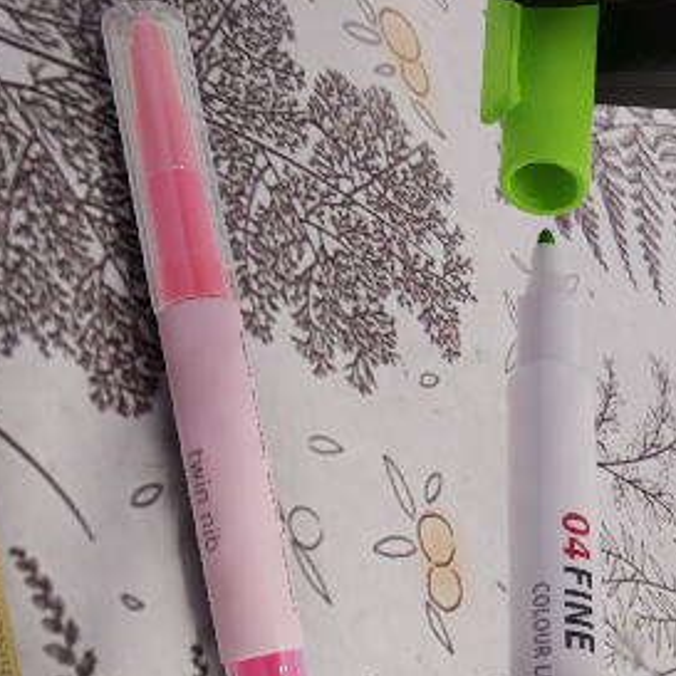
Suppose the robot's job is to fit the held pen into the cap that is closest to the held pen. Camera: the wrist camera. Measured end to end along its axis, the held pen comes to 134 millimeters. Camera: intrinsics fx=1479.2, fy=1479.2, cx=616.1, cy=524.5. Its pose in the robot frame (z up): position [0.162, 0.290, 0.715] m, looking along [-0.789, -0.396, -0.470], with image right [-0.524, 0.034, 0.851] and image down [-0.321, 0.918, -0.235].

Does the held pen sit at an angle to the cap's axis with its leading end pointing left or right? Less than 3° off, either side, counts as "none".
Left
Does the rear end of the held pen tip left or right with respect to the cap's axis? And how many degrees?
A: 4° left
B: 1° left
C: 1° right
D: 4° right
D
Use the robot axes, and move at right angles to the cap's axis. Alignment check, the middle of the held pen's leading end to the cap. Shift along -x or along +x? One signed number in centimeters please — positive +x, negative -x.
+0.4
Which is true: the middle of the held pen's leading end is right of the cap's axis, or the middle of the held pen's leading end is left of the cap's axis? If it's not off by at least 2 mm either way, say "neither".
neither
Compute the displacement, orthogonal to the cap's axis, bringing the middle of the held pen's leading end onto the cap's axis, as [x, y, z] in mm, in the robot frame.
[3.8, -0.4, 2.1]
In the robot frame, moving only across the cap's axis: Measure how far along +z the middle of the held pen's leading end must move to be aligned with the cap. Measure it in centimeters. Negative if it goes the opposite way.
+0.2
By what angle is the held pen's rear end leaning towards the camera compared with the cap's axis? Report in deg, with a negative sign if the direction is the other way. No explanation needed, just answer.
+1
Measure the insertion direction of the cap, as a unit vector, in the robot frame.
[-0.11, -0.99, 0.00]
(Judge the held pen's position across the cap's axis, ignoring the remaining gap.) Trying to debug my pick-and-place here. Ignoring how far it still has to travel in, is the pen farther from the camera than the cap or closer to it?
Farther
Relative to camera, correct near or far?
Near
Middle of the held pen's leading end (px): (545, 229)
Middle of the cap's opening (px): (543, 186)
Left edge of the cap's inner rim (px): (509, 183)
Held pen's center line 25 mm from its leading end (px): (549, 395)
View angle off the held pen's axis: 49°
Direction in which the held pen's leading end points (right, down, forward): [-0.04, -0.87, 0.49]
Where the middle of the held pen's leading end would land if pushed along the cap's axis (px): (547, 209)
